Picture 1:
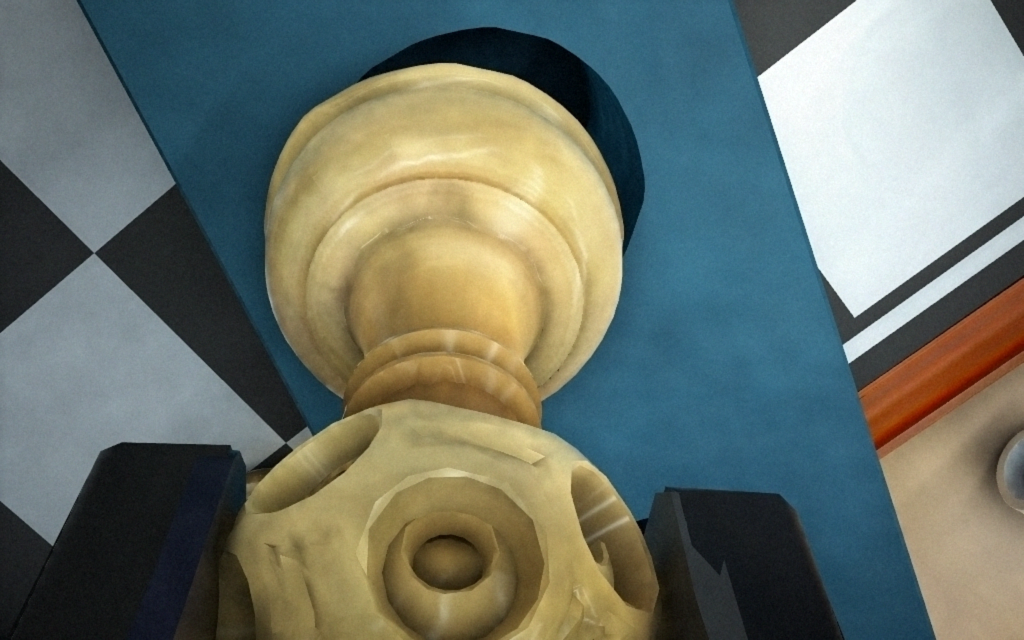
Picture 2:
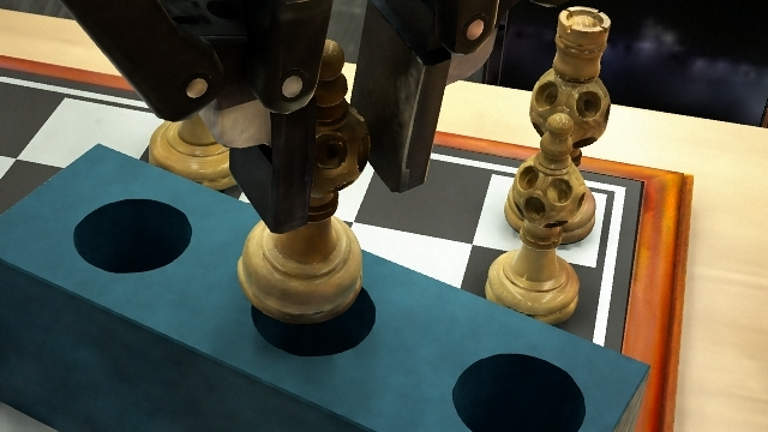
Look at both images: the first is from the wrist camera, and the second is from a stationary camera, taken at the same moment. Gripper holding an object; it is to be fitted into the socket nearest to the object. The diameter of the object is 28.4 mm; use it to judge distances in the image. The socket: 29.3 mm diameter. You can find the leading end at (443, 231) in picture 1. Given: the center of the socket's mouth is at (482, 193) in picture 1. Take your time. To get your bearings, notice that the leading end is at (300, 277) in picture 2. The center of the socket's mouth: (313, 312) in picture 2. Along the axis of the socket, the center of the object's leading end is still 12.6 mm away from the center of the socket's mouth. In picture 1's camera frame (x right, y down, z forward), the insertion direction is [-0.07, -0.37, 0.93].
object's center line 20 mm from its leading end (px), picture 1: (438, 367)
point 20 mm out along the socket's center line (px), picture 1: (496, 264)
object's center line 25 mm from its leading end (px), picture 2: (308, 202)
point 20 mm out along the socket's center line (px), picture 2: (315, 247)
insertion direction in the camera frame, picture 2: [-0.05, 0.78, 0.62]
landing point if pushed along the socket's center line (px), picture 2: (299, 318)
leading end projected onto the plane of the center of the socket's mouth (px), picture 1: (440, 189)
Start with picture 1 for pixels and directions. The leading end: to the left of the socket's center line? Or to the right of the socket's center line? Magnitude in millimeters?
3.8 mm left
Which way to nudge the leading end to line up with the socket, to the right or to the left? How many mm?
3.8 mm right
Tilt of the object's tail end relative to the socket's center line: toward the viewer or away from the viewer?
away
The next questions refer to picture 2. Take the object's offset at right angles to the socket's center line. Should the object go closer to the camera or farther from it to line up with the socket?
Farther
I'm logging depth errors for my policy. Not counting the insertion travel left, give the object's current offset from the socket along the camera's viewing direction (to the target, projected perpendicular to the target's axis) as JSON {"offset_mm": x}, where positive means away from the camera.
{"offset_mm": -2.0}
